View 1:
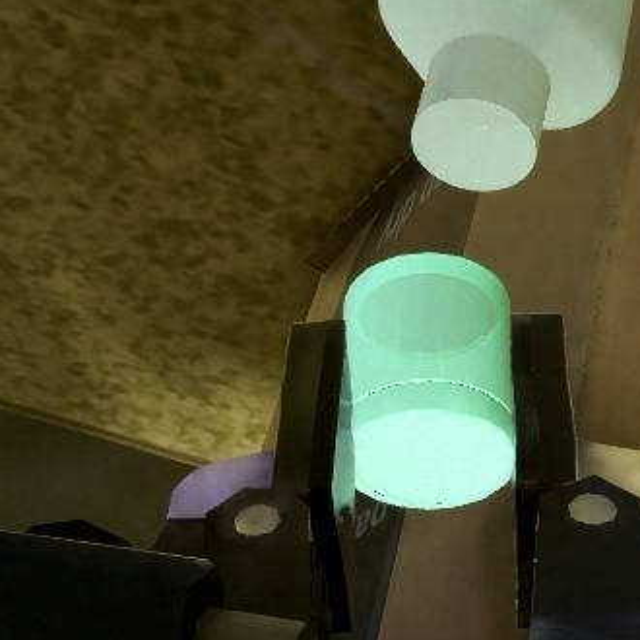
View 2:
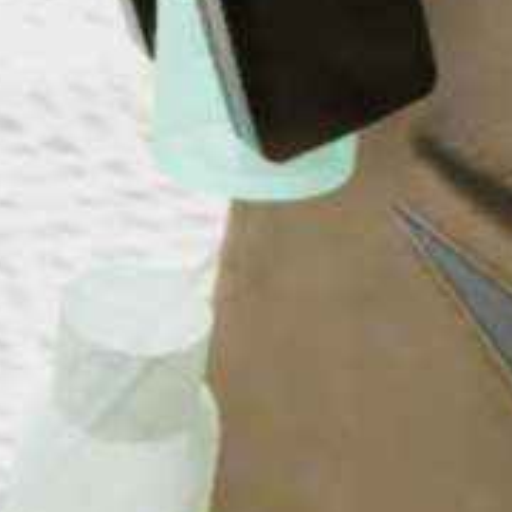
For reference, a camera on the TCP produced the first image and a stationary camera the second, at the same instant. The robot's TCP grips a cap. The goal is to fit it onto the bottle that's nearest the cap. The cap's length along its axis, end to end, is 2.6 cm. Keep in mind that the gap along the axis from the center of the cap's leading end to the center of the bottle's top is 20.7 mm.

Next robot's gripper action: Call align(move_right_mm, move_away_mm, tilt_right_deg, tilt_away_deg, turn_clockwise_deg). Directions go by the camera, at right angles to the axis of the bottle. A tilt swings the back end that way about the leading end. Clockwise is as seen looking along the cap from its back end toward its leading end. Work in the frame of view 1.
align(0.8, -10.9, -11, 2, 0)

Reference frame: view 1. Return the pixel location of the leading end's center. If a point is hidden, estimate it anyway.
(426, 306)

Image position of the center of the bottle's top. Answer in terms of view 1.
(473, 145)

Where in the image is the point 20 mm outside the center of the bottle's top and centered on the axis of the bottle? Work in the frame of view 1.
(446, 252)

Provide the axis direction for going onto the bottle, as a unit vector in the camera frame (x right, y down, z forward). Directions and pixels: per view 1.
[0.22, -0.78, 0.58]

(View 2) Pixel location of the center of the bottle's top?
(136, 308)

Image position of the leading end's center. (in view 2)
(253, 161)

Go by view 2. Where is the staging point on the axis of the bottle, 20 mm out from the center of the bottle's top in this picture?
(154, 162)

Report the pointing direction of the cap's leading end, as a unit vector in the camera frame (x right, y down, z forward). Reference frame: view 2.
[-0.11, 0.84, 0.54]

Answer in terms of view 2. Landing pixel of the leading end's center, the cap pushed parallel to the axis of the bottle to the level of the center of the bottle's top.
(230, 310)

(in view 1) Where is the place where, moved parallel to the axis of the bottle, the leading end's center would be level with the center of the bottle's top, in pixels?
(454, 196)

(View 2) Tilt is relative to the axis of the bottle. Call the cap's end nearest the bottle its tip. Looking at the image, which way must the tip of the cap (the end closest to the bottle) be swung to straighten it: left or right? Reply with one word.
left

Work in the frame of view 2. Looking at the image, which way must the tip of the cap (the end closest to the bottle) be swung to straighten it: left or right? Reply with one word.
left
